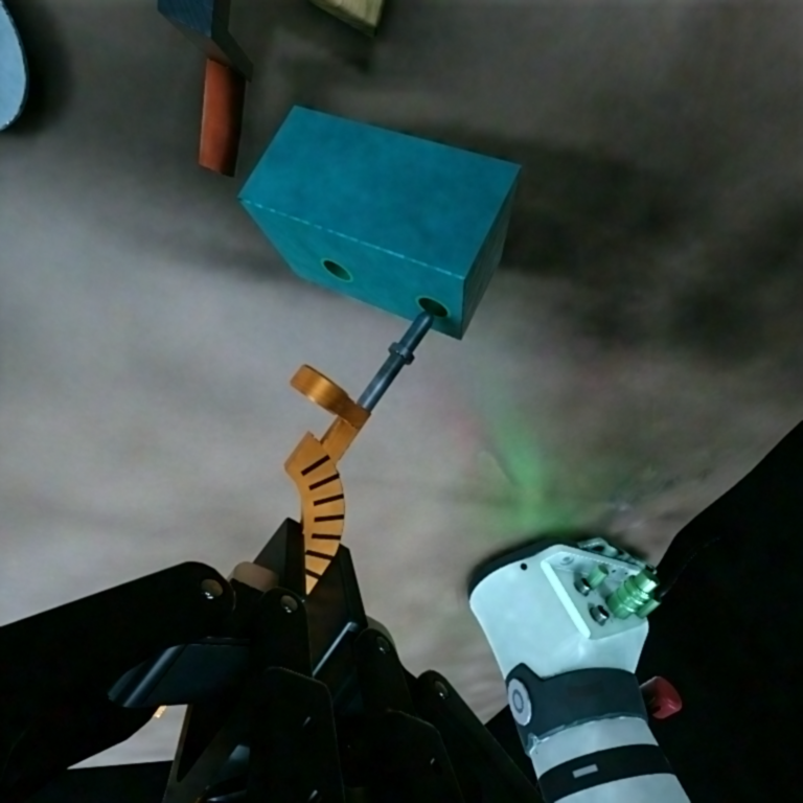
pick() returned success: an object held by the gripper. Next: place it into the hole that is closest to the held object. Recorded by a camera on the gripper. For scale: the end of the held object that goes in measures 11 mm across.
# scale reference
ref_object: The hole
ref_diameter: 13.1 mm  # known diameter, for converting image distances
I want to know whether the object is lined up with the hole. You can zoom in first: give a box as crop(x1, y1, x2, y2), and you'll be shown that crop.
crop(370, 290, 480, 400)
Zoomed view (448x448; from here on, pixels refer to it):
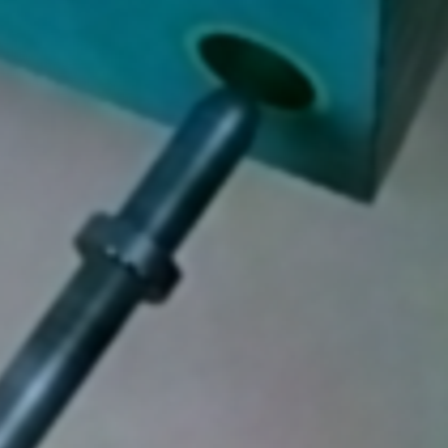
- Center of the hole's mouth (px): (256, 72)
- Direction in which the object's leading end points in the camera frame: [0.56, -0.81, 0.14]
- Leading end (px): (240, 100)
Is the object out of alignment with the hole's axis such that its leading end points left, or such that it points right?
Right
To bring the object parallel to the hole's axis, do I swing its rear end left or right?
Right
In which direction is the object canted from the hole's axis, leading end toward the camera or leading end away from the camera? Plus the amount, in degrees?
Away, 0.5 degrees
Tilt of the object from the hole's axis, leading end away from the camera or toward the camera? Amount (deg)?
Away, 0.5 degrees
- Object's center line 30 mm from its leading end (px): (71, 338)
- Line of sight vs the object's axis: 67.5 degrees
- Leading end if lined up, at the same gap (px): (241, 101)
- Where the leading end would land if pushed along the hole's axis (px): (255, 72)
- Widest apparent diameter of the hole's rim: 130 px
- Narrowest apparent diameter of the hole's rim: 54 px
